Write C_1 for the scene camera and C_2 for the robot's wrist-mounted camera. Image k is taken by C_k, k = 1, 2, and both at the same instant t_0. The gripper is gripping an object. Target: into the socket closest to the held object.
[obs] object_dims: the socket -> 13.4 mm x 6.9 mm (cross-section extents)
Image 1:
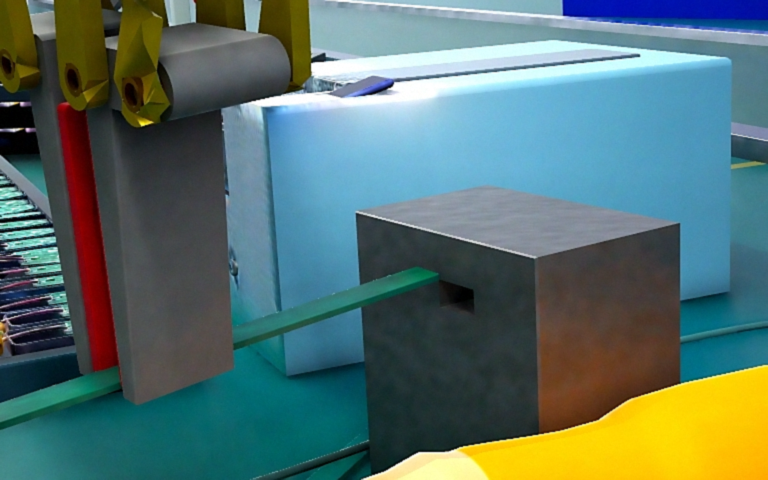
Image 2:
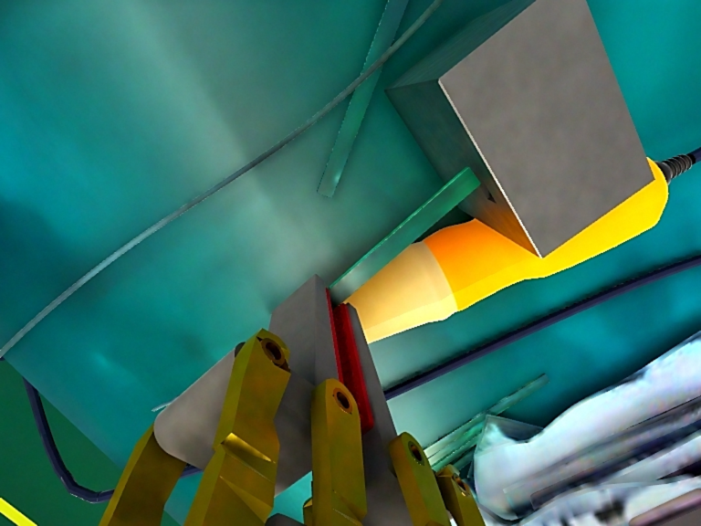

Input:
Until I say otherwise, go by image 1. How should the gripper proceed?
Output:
Tilt the object's tail end 4° up in the image and 4° away from the camera, pivoting on its leading end. Roll it 5° counterclockwise, as seen from its tail end. Shift the object 7.4 mm down in the image and 5.9 mm toward the camera. Then guide it straight in.
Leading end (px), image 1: (428, 273)
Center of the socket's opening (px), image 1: (456, 298)
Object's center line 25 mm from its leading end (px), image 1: (347, 300)
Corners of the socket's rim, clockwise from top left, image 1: (438, 279), (473, 289), (474, 318), (439, 306)
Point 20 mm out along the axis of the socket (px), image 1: (387, 316)
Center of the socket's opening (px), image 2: (483, 187)
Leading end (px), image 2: (474, 174)
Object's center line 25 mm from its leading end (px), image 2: (417, 223)
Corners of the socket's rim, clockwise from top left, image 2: (470, 170), (478, 173), (496, 203), (487, 199)
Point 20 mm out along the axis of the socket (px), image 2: (437, 221)
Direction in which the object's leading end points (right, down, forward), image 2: [0.74, -0.65, -0.20]
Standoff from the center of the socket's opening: 1.9 mm
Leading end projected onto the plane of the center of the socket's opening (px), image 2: (479, 171)
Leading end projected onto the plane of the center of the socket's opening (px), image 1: (434, 271)
